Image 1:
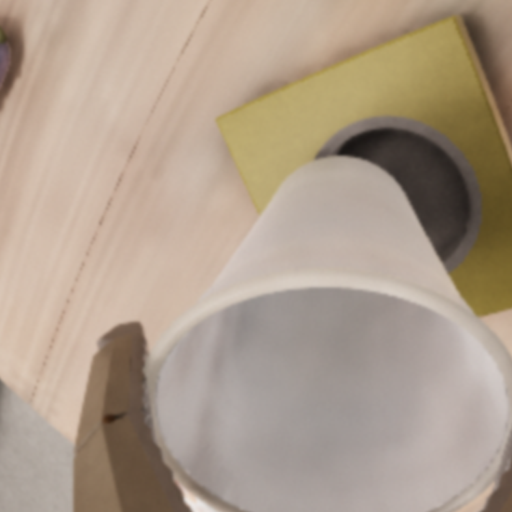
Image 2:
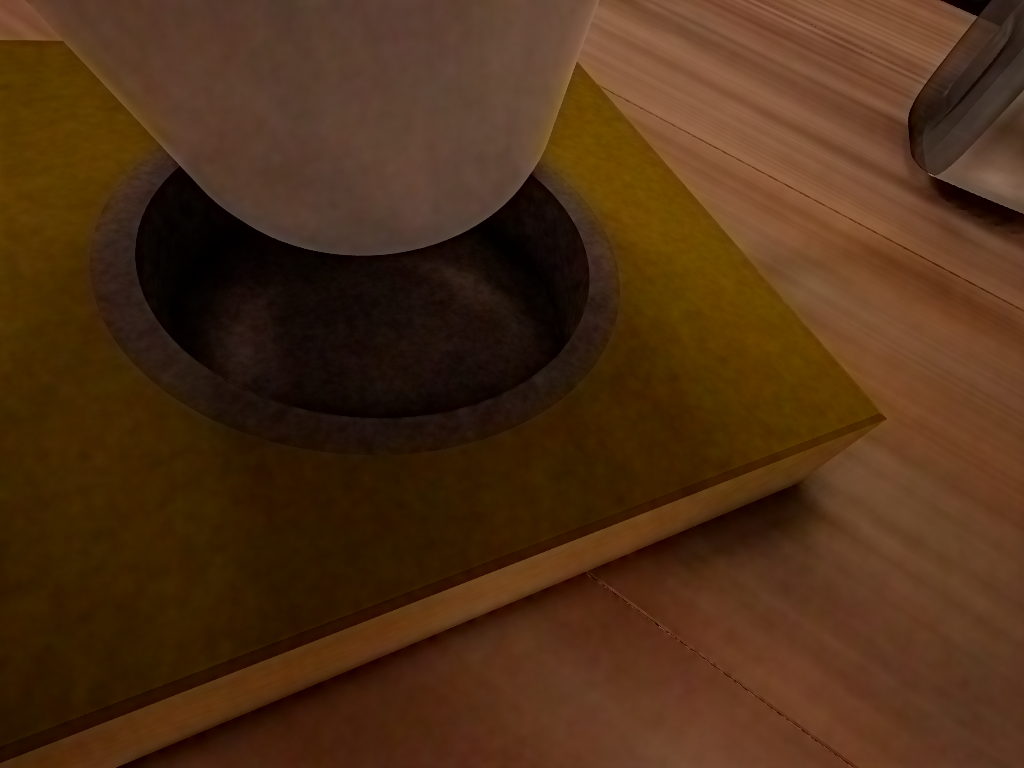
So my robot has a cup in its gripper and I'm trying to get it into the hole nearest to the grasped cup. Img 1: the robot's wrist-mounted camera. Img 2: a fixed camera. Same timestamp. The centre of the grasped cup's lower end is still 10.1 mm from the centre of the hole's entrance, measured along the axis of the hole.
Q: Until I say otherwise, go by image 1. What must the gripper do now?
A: Tilt the cup's tail end 15° left and 7° up in the image, pivoting on its leading end. Move the cup 21 mm right and 5 mm up in the image. Then push it straight in.

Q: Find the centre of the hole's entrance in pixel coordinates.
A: (391, 205)

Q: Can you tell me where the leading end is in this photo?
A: (340, 219)

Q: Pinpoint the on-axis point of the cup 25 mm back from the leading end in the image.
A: (339, 247)

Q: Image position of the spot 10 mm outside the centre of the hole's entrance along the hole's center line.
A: (386, 213)

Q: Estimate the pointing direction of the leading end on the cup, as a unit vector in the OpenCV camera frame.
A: [0.01, -0.50, 0.86]

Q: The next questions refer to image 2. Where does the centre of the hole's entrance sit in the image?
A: (383, 235)

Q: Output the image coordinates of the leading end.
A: (371, 104)

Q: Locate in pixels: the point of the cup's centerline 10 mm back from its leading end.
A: (360, 51)

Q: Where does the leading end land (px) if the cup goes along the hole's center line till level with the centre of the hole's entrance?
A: (370, 157)

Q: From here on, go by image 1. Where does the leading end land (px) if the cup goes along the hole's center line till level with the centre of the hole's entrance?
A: (346, 211)
